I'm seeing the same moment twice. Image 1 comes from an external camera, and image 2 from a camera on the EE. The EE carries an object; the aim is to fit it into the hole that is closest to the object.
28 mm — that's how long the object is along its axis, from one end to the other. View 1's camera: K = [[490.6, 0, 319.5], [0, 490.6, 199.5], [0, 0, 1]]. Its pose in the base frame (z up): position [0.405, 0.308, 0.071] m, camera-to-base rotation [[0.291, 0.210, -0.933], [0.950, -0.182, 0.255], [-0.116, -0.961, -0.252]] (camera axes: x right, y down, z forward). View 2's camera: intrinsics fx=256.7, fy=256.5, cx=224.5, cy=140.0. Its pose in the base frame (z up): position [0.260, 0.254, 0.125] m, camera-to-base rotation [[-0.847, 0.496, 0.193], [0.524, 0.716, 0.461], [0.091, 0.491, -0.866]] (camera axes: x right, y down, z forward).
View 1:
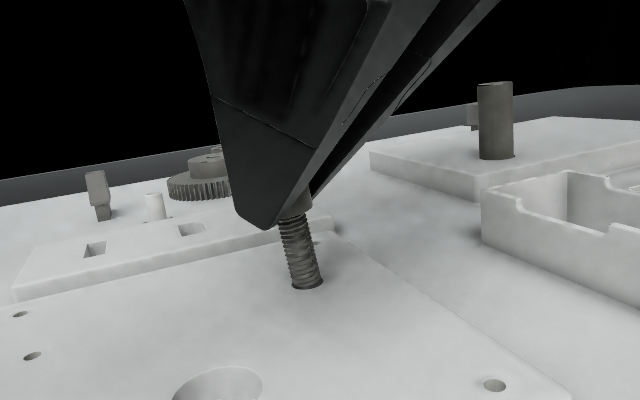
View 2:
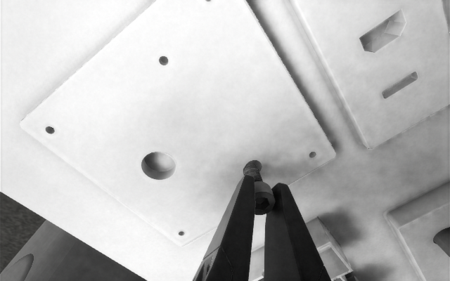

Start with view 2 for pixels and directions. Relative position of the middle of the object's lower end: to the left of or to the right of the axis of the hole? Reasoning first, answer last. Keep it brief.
Leading end at (250, 170), hole at (253, 167)
Gap along the axis ≈ 1.5 mm
Pushed straight in, it lands at (250, 168)
Its miss has a component of 3.8 px to the left
Scale that way ≈ 1.88 px/mm
Offset = 3.8 / 1.88 = 2.0 mm
=> Left

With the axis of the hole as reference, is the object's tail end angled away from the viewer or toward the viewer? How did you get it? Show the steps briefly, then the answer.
If it were straight, the object would be seen about 38° from end-on
It's seen about 32° from end-on
Its tail end leans 38 - 32 = 6° toward the viewer, so its leading end points away from the viewer
=> Toward

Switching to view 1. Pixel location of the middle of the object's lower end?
(306, 280)

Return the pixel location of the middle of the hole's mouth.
(307, 282)

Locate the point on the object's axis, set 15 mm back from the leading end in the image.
(294, 229)

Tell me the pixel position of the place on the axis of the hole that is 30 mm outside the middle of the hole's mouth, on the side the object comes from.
(293, 178)

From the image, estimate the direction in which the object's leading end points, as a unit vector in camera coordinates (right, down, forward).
[0.22, 0.95, 0.25]

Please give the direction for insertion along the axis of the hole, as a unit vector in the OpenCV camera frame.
[0.12, 0.96, 0.25]

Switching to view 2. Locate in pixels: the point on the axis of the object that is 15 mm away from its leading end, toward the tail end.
(255, 186)

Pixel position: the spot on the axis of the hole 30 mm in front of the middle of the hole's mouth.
(266, 207)

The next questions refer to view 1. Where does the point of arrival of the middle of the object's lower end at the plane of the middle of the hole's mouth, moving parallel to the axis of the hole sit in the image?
(307, 285)
